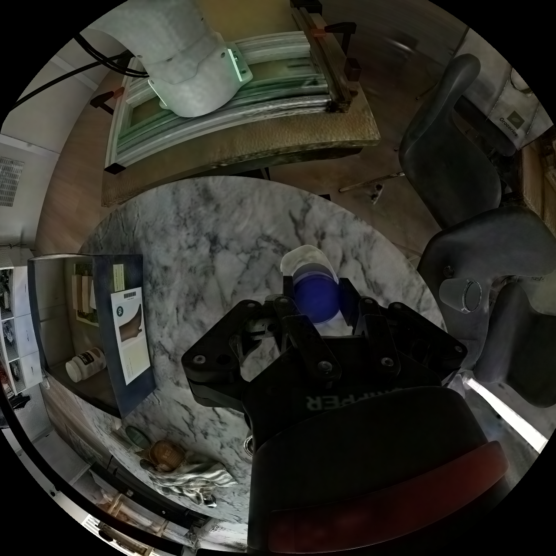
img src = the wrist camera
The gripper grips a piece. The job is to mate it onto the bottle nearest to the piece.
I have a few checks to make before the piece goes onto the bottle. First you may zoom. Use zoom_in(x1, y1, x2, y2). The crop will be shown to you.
zoom_in(280, 250, 380, 350)
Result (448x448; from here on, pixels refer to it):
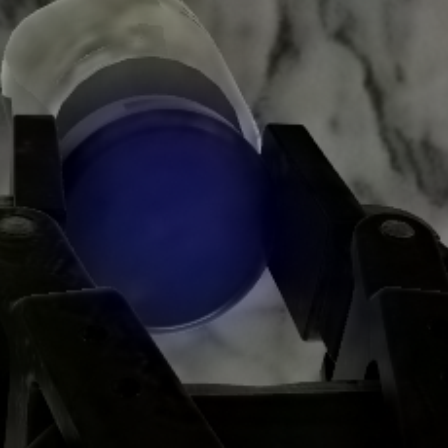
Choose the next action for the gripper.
Tilt the piece's rear end 5 degrees left and 7 degrees toward the top of the picture, pivoting on its leading end. Move the piece 7.8 mm toward the top of the picture. Then slide it straight on.
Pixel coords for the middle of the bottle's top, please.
x=147, y=154
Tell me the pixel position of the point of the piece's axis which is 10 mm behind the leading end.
x=158, y=217
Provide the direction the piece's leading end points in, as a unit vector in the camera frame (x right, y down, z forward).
[0.01, -0.20, 0.98]
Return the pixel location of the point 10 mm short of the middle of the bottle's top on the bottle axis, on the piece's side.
x=151, y=161
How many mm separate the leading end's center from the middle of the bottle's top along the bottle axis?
Unclear when looking along the axis: roughly 0 to 16 mm. A side view would help.
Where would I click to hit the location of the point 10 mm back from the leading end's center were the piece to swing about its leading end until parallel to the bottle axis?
x=154, y=210
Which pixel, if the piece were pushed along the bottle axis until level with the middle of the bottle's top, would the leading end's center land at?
x=147, y=196
